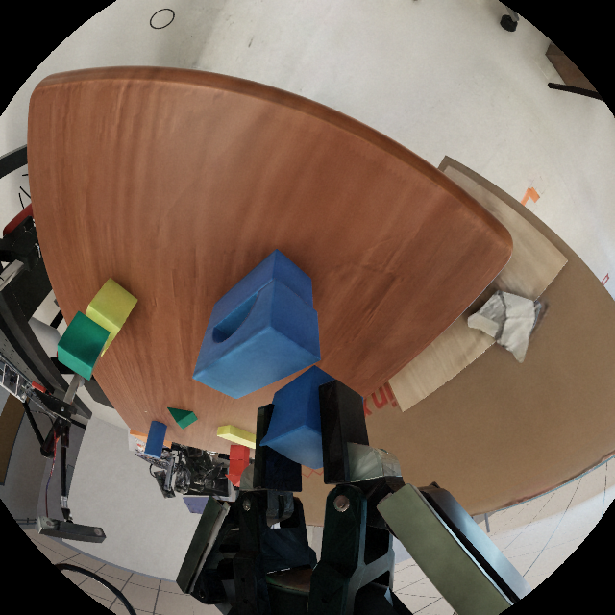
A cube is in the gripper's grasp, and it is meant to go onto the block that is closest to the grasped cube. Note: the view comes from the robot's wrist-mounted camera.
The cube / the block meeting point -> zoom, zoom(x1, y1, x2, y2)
zoom(130, 170, 490, 530)
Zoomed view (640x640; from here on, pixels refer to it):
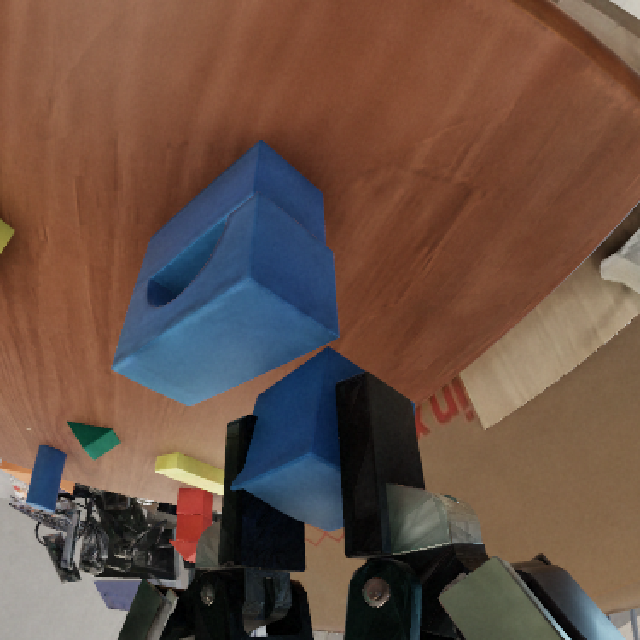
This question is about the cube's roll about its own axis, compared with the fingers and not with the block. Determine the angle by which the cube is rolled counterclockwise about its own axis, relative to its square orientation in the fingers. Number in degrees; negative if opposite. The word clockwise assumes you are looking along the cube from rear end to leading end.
12
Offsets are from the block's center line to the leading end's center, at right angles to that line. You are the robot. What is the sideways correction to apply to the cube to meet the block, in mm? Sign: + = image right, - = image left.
-32 mm
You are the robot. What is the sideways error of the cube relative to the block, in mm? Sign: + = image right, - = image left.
+32 mm
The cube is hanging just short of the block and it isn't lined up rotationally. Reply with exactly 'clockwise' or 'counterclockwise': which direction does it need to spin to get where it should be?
clockwise
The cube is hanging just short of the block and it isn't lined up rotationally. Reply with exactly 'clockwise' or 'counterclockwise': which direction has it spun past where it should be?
counterclockwise
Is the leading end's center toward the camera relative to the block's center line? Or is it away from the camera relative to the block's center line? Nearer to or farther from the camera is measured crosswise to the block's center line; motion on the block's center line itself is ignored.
Away
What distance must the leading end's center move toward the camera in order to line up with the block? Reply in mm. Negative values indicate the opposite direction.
6
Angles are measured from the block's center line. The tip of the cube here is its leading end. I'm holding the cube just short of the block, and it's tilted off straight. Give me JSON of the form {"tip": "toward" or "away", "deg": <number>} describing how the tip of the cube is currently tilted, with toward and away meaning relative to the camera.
{"tip": "away", "deg": 11}
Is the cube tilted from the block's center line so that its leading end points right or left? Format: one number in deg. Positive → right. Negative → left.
10
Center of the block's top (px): (211, 358)
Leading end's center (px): (335, 400)
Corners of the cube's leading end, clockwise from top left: (256, 394), (328, 344), (416, 402), (340, 442)
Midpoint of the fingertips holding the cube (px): (316, 410)
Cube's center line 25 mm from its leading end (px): (323, 485)
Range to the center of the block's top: 11.5 cm
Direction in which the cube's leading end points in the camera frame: [0.13, -0.53, 0.84]
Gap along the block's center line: 8 mm
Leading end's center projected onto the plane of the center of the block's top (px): (333, 374)
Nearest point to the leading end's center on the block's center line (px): (208, 384)
